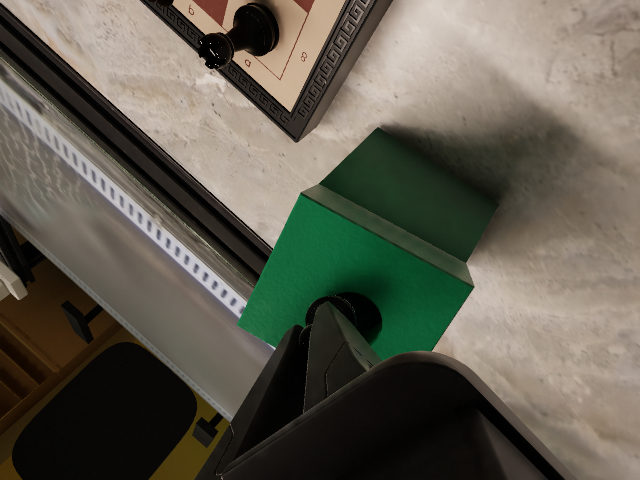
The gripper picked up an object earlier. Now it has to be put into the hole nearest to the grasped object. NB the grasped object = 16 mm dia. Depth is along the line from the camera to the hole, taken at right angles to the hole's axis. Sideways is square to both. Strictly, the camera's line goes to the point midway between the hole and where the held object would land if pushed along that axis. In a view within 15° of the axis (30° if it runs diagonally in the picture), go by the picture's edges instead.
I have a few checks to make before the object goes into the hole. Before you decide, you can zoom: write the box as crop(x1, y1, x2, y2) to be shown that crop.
crop(270, 240, 420, 390)
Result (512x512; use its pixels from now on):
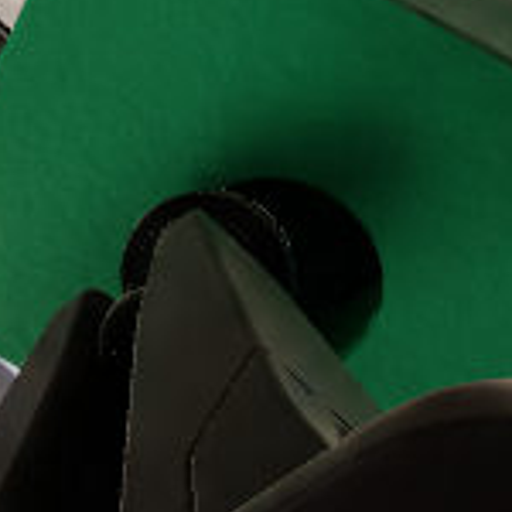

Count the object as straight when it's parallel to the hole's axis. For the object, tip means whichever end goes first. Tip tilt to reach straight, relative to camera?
5° toward the camera.

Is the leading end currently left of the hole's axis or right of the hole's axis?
left

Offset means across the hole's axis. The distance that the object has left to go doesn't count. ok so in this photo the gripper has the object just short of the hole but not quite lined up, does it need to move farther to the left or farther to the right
farther to the right

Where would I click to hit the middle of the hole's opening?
x=275, y=279

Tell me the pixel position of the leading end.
x=218, y=266

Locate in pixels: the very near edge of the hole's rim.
x=314, y=186

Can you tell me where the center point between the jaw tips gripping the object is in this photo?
x=168, y=303

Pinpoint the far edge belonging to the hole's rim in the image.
x=237, y=368

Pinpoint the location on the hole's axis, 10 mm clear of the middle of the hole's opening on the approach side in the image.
x=257, y=326

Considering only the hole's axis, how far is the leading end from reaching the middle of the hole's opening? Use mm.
2 mm

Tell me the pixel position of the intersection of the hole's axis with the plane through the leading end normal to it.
x=271, y=288

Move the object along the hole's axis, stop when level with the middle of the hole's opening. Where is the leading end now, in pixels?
x=222, y=258
